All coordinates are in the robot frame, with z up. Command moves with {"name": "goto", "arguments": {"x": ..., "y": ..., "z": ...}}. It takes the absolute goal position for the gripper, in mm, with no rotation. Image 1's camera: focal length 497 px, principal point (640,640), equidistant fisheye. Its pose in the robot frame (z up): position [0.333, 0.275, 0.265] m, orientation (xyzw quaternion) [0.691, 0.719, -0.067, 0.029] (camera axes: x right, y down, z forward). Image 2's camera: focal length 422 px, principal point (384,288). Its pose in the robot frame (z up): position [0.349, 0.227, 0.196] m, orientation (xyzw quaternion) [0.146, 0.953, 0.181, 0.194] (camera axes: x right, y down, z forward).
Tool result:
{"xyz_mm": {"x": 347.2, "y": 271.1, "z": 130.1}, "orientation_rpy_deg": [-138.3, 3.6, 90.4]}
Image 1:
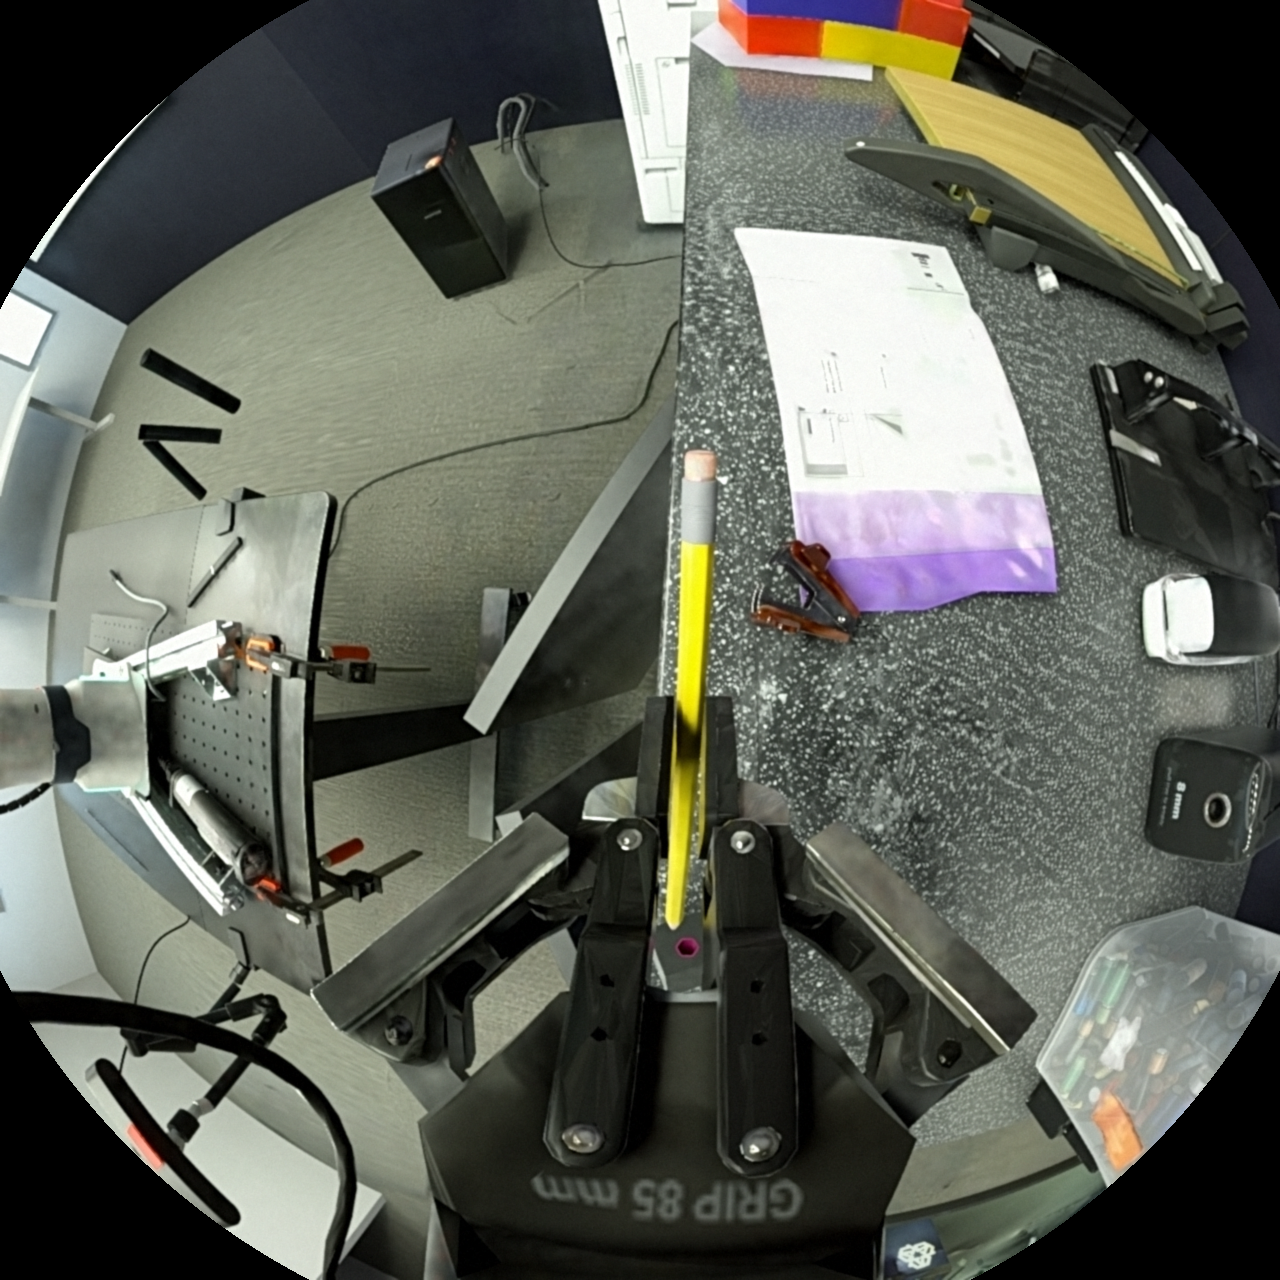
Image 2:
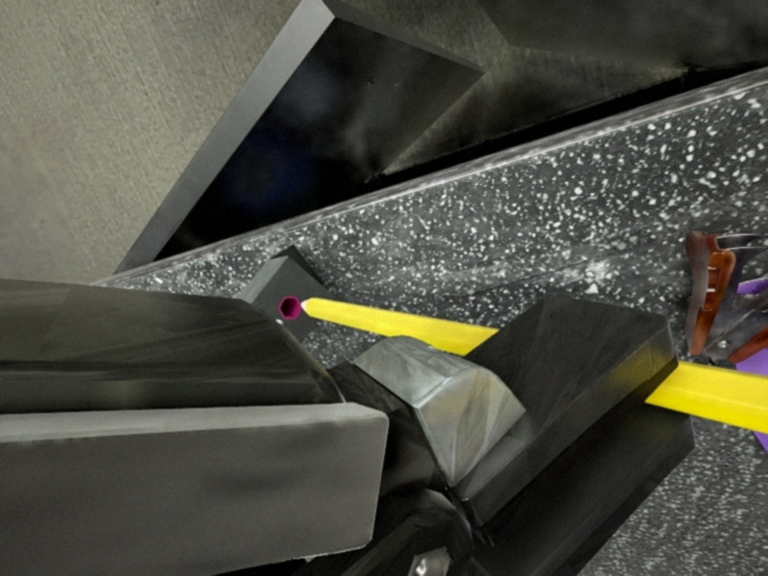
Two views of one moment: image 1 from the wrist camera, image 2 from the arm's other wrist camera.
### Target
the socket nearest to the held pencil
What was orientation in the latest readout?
[-138.3, 3.6, 90.4]
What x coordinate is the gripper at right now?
347.2
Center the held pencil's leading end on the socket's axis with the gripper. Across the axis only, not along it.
{"name": "goto", "arguments": {"x": 344.3, "y": 276.2, "z": 126.0}}
